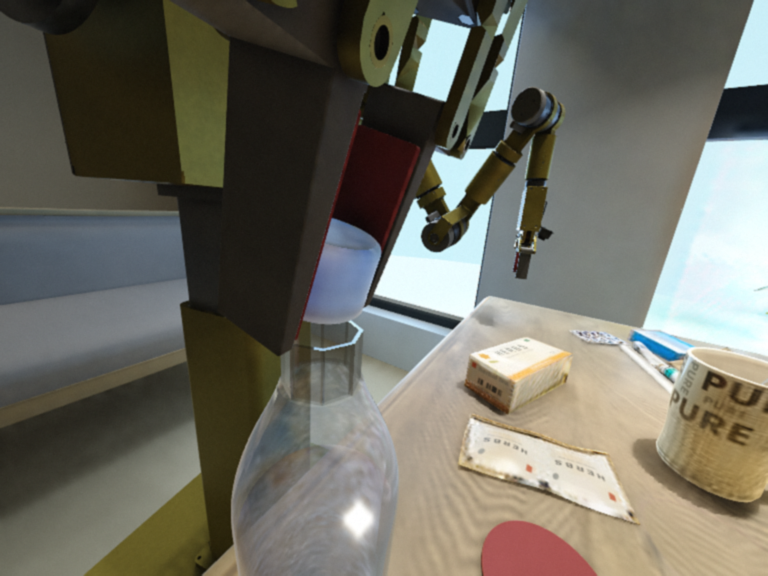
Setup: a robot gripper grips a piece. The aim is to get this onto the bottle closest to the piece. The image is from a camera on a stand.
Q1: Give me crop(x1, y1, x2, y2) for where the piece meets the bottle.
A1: crop(200, 170, 420, 390)
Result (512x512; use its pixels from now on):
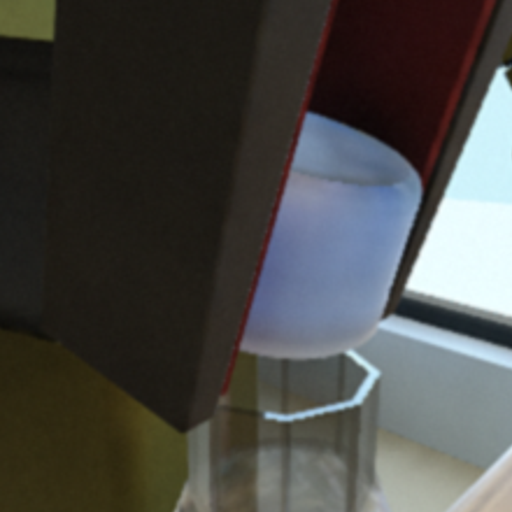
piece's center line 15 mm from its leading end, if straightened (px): (268, 184)
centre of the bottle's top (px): (285, 373)
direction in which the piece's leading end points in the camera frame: [-0.33, 0.86, 0.40]
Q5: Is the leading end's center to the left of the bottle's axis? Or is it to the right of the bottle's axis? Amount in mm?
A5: 2.8 mm left
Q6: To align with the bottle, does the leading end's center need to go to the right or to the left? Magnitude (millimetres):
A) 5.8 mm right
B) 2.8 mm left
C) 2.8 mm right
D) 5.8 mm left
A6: C
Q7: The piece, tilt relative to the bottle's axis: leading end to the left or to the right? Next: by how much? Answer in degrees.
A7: 13 degrees left
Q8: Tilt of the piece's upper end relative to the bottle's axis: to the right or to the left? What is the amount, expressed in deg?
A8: 13 degrees right
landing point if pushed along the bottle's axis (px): (265, 368)
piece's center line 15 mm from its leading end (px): (293, 194)
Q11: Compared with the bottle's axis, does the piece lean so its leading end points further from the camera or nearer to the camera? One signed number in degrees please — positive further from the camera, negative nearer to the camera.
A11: 12
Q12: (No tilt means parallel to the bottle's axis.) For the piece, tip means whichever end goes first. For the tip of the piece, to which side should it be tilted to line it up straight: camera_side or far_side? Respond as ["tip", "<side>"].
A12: ["tip", "camera_side"]
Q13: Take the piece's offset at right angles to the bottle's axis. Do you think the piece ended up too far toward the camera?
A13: No
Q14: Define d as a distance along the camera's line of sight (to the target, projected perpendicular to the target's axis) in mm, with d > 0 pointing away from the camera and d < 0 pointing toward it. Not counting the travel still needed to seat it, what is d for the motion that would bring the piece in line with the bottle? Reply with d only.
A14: -1.8
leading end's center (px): (266, 293)
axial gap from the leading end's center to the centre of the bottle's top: 11.3 mm
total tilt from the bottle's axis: 17 degrees
